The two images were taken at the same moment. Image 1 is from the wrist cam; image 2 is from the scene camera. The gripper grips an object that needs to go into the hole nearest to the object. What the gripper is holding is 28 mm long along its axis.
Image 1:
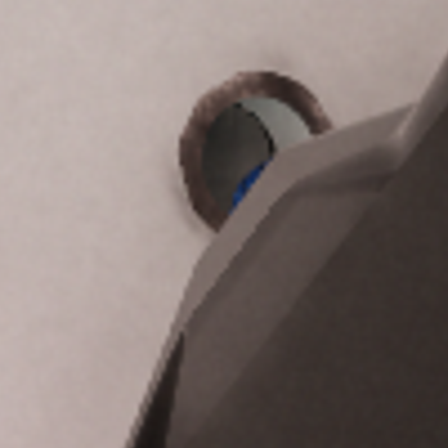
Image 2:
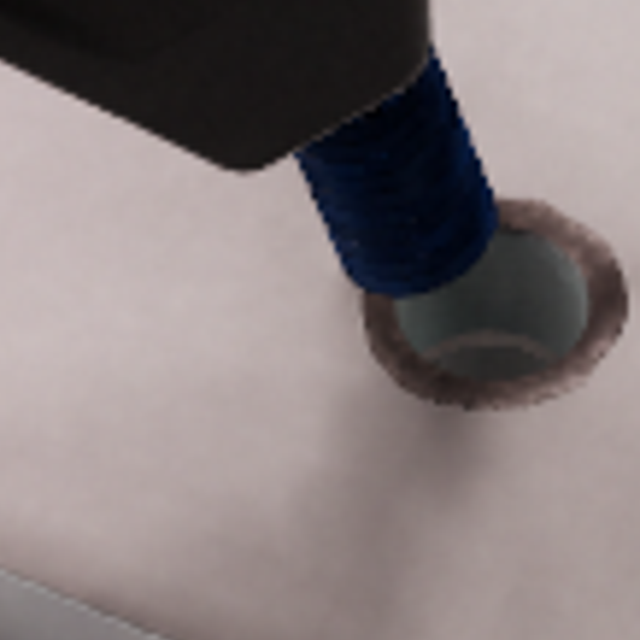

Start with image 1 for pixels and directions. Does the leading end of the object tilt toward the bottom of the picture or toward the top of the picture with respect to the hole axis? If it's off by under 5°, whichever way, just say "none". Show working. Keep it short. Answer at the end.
Leading end at (284, 209)
10 mm back along its center line: (316, 242)
If it were straight, that would be at (339, 209)
The difference has a component of 32.4 px toward the bottom of the picture
At about 15.06 px/mm, that's 32.4 / 15.06 = 2.2 mm
Its back end leans asin(2.2 / 10) = 13° that way, so its leading end points toward the top of the picture
Final answer: Up
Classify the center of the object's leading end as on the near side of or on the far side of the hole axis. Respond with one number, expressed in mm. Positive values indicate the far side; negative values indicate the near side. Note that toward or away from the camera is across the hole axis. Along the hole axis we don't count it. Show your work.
Image 1: leading end at (284, 209), hole at (260, 160)
Image 2: leading end at (419, 234), hole at (492, 302)
Let g be the gap along the axis, d the offset away from image 1's camera, and s the offset downward in image 1
s ≈ 3.6 mm
In image 1 it looks 1.5 mm out along the axis: 0.36 g + 0.93 d - 0.02 s = 1.5
In image 2 it looks 3.2 mm out along the axis: 0.59 g - 0.73 d - 0.35 s = 3.2
Solving: g = 6.5 mm, d = -0.8 mm
Final answer: -0.8
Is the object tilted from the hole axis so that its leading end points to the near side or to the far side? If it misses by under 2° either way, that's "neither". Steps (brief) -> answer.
Leading end at (284, 209)
10 mm back along its center line: (316, 242)
If it were straight, that would be at (339, 209)
The difference has a component of 22.2 px to the near side
At about 13.79 px/mm, that's 22.2 / 13.79 = 1.6 mm
Its back end leans asin(1.6 / 10) = 9° that way, so its leading end points to the far side
Final answer: Far side
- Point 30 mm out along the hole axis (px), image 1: (434, 152)
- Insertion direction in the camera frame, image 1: [-0.36, 0.11, 0.93]
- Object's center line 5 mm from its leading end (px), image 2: (392, 168)
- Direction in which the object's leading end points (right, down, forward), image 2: [0.30, 0.62, 0.72]
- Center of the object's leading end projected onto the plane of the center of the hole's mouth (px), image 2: (417, 314)
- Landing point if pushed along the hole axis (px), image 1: (251, 209)
